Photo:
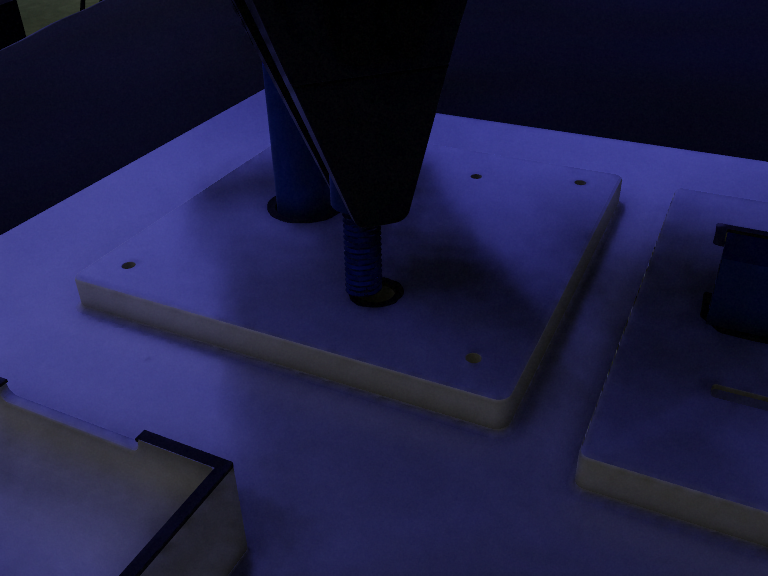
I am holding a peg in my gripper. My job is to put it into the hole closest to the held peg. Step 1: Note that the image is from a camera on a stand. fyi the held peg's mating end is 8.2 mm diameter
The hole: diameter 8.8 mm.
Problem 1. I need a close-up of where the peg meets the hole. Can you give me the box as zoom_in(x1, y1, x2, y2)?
zoom_in(300, 210, 460, 370)
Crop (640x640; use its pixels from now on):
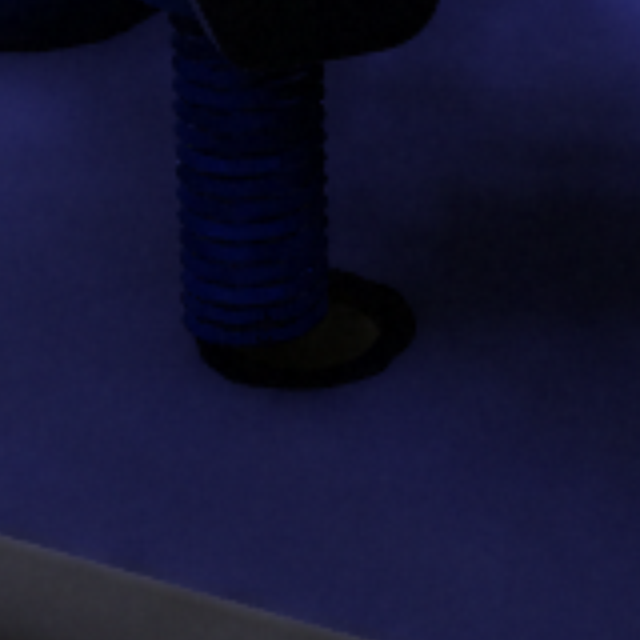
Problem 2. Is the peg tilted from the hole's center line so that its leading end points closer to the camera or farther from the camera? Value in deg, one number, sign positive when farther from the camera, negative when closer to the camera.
-5
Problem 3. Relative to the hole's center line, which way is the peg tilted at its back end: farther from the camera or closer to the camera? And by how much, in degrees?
Farther, 5°
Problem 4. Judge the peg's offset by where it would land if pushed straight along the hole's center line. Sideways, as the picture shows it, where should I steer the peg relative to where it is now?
Further right
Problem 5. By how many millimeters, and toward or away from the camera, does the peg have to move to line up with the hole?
4 mm away from the camera.
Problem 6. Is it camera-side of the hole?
Yes.
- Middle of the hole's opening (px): [303, 327]
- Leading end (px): [256, 315]
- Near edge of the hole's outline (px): [305, 370]
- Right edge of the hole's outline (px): [380, 324]
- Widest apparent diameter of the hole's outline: 153 px
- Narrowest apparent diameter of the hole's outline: 84 px
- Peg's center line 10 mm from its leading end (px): [250, 153]
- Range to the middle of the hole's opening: 17.9 cm
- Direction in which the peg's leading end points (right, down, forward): [0.02, 0.88, 0.47]
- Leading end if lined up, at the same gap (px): [302, 277]
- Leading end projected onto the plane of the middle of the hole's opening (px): [258, 365]
